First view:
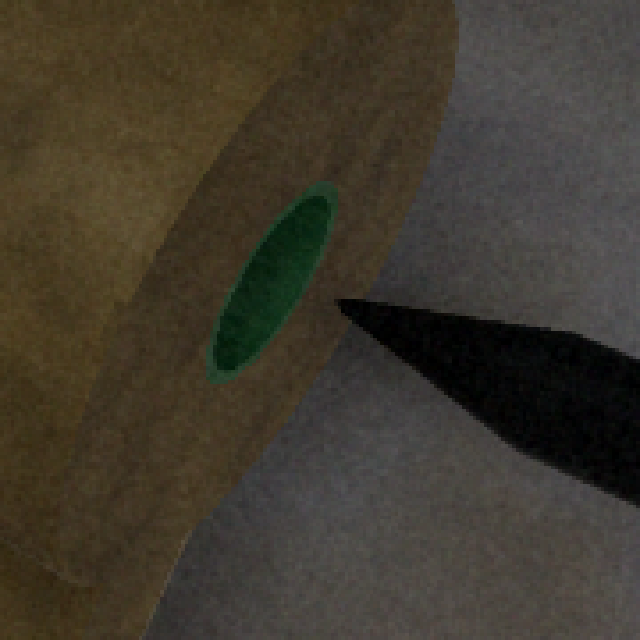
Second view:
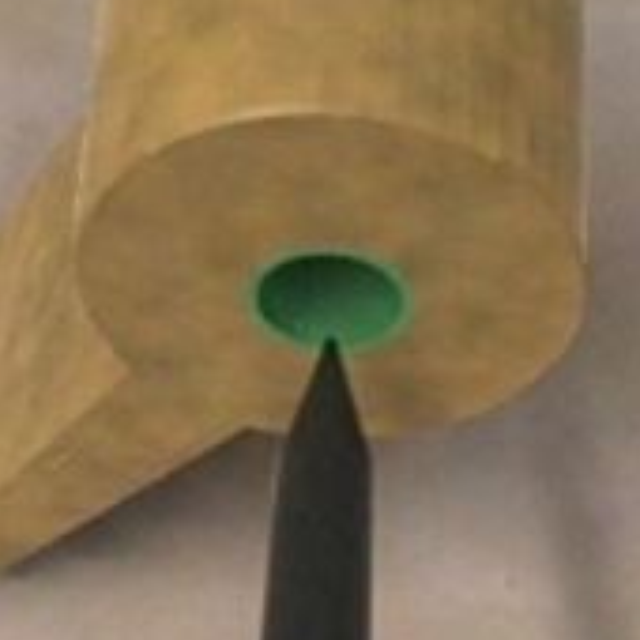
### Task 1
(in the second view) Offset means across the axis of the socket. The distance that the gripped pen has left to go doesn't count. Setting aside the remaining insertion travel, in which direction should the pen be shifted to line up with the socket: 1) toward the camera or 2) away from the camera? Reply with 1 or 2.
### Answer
2

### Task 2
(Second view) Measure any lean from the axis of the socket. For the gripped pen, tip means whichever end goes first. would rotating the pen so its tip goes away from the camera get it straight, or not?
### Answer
no

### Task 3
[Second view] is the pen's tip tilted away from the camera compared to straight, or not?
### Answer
yes
